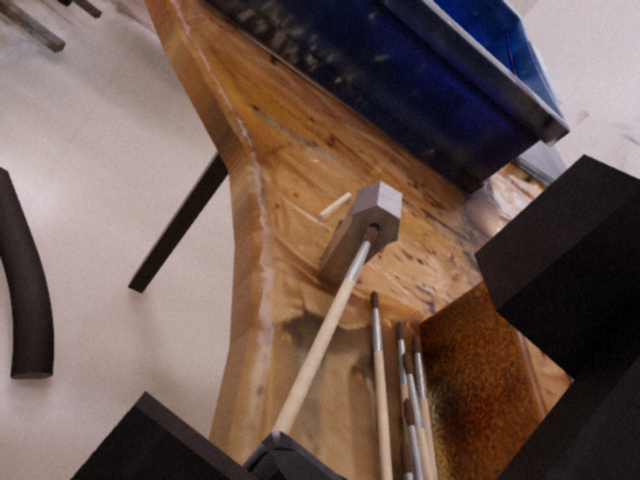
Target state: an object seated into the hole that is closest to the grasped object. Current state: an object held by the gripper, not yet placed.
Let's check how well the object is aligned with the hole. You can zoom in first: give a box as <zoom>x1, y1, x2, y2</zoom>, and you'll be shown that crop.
<zoom>320, 170, 420, 270</zoom>
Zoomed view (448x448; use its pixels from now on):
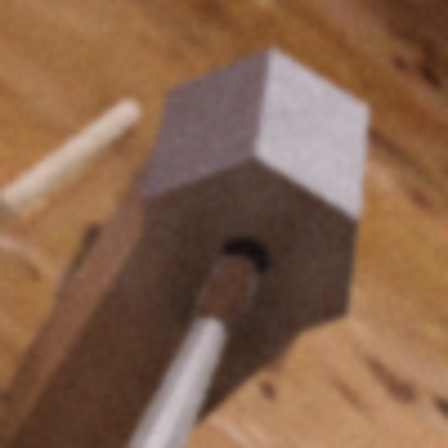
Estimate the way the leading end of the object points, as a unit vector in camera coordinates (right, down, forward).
[0.33, -0.56, 0.76]
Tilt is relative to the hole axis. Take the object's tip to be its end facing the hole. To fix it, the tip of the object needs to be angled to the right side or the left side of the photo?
It needs to be angled to the left side.
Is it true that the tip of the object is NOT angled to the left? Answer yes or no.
yes
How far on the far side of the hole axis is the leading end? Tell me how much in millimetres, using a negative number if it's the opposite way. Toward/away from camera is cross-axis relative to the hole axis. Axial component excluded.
-2.4
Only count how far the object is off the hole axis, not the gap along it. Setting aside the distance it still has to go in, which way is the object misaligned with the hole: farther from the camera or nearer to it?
Nearer
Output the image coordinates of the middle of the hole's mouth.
x=246, y=258
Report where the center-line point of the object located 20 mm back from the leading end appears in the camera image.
x=205, y=340
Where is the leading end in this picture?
x=244, y=255
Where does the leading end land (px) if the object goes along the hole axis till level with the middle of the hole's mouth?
x=246, y=243
